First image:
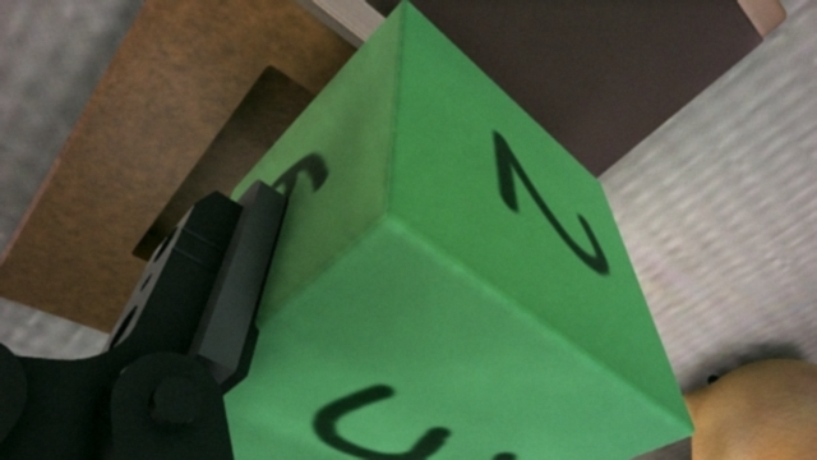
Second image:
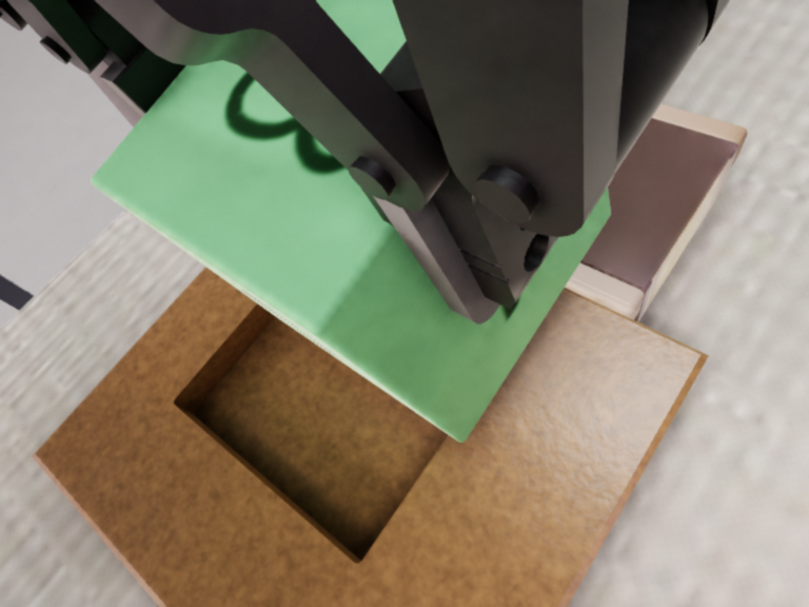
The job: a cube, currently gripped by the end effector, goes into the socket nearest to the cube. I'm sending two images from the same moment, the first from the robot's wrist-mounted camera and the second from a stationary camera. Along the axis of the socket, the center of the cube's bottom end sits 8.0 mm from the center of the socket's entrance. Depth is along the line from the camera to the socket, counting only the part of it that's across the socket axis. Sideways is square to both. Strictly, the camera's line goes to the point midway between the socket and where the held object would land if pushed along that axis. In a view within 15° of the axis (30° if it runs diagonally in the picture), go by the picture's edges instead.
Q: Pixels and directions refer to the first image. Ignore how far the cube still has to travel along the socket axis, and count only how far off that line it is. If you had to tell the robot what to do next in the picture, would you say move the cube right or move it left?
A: I'd say move it left.

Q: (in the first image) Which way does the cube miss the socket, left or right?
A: right

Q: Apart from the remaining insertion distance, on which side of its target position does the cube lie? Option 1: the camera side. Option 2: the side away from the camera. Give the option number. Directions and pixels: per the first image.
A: 1

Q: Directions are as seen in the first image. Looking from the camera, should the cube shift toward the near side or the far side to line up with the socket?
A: Far side

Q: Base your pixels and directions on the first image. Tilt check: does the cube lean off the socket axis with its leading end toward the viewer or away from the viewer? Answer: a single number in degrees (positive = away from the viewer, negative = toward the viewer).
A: -1

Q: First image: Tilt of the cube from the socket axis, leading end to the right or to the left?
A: right

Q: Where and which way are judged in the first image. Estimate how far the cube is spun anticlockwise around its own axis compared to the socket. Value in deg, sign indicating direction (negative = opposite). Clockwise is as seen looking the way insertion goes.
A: -1
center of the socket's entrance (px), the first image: (309, 231)
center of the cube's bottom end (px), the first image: (414, 186)
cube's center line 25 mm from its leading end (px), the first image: (412, 255)
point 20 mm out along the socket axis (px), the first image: (309, 282)
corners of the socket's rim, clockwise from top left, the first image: (268, 63), (482, 208), (336, 340), (129, 254)
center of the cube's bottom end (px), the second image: (432, 271)
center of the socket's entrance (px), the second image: (340, 364)
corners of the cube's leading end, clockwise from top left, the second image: (409, 143), (613, 214), (464, 445), (279, 319)
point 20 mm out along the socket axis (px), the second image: (313, 332)
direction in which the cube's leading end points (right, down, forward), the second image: [0.37, 0.42, 0.83]
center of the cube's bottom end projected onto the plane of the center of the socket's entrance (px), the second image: (437, 286)
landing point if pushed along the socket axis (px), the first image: (410, 168)
